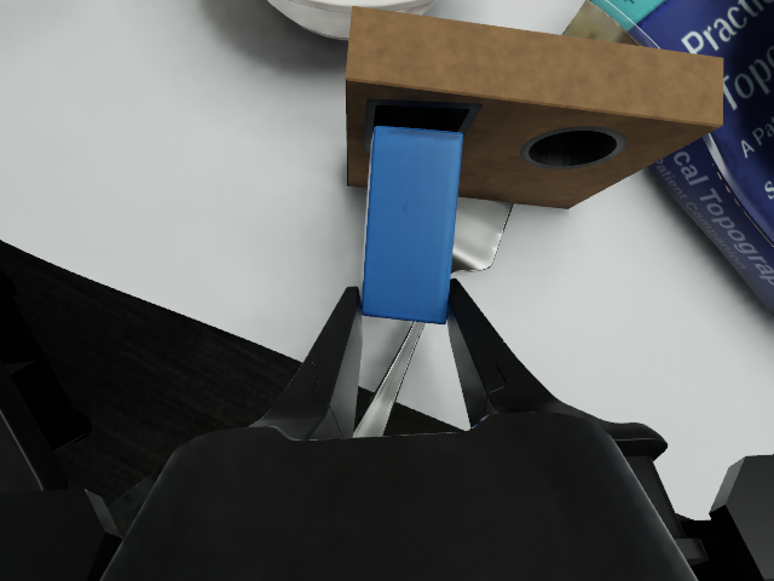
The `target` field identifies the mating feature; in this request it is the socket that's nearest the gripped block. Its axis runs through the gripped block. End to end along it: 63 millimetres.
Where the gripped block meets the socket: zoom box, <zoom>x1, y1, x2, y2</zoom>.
<zoom>220, 0, 580, 360</zoom>
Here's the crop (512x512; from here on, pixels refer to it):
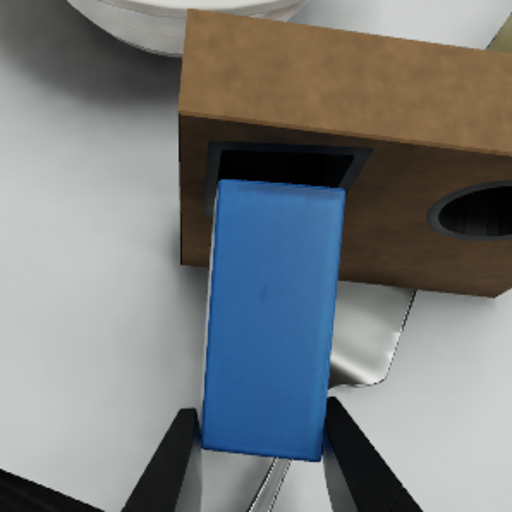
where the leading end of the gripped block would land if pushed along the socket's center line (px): [273, 181]
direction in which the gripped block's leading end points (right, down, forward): [0.08, -0.99, -0.11]
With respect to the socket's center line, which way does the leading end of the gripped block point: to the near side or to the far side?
near side
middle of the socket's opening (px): [276, 187]
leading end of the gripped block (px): [272, 198]
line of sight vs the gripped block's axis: 76°
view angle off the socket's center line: 64°
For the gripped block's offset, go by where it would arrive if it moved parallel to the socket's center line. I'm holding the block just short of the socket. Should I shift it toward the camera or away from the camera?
I should shift it away from the camera.
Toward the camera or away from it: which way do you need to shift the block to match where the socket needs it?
Away
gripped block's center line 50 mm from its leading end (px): [256, 395]
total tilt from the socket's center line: 11°
